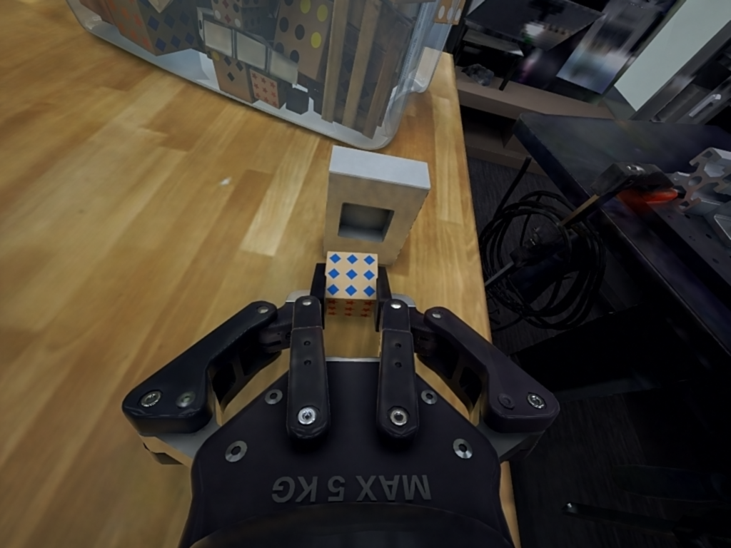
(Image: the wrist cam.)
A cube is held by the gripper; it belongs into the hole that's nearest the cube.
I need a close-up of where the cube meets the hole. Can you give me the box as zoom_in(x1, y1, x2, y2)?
zoom_in(280, 190, 470, 380)
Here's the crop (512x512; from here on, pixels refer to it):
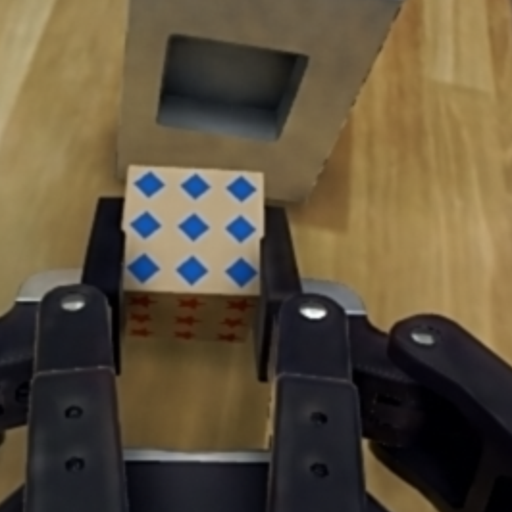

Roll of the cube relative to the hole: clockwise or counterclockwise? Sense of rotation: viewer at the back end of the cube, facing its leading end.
Counterclockwise

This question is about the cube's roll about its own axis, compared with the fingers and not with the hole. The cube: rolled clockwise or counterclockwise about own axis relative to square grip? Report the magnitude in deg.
Clockwise, 1°

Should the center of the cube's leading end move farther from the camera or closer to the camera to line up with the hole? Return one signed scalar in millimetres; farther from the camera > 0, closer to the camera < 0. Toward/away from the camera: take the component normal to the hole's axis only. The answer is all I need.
-6

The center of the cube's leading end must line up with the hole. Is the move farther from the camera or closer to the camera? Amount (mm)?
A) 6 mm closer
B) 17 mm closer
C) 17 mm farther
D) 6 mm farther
A

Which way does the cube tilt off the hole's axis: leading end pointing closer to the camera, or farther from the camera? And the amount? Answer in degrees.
Closer, 5°

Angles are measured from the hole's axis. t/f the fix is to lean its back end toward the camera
true

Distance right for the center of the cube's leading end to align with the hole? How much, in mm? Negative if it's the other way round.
7

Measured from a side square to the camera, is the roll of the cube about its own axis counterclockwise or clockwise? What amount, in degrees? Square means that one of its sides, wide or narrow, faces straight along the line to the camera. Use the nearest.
0°
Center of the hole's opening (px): [228, 92]
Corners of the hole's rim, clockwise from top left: [168, 32], [311, 55], [278, 142], [155, 125]
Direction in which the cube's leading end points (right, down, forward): [0.04, -0.89, 0.46]
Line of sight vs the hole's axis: 47°
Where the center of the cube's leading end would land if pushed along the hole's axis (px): [201, 107]
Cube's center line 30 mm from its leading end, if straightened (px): [186, 312]
